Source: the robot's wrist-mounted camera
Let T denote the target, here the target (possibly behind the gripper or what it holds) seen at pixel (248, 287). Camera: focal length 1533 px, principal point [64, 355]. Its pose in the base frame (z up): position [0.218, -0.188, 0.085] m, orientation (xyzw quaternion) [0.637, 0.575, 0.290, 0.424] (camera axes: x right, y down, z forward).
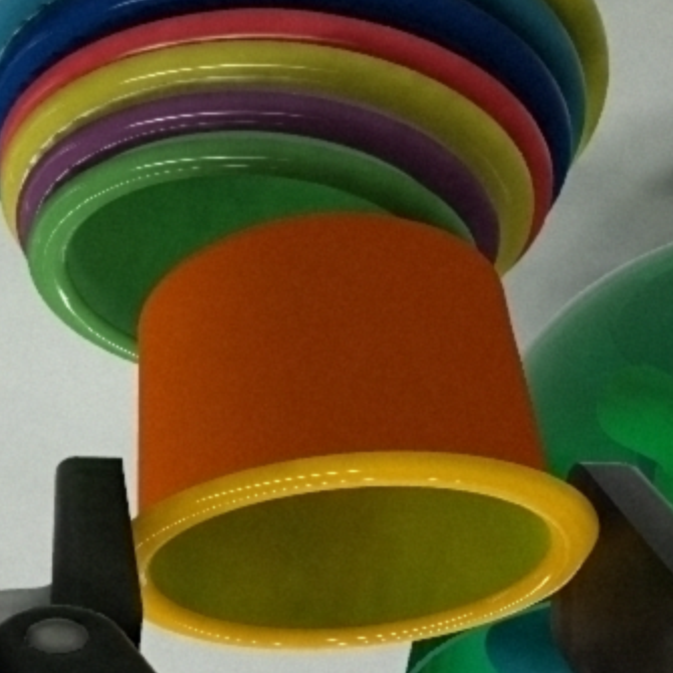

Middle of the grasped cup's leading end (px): [316, 302]
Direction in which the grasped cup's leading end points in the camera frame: [-0.02, -0.87, 0.50]
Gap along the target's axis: 5 mm
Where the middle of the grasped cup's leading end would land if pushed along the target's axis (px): [318, 264]

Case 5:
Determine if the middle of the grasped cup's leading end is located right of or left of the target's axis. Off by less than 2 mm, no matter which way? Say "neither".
Right

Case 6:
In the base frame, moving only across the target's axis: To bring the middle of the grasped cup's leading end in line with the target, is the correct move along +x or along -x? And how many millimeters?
5 mm +x

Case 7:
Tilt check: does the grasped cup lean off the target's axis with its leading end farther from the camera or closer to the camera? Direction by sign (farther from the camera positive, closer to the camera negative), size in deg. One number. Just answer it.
1

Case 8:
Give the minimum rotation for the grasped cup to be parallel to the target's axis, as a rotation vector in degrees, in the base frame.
[8, 0, 0]

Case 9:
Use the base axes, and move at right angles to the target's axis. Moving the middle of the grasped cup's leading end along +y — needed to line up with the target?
No

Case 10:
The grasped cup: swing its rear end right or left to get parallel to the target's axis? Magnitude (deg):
8° left

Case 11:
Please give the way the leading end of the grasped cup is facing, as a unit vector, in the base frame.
[0.00, -0.14, -0.99]

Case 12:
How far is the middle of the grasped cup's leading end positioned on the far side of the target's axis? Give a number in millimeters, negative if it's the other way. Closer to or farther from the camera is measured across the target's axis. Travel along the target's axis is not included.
-6

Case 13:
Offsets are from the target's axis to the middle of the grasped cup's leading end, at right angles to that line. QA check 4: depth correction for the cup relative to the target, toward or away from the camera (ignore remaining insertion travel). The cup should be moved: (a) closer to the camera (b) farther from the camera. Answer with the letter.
b
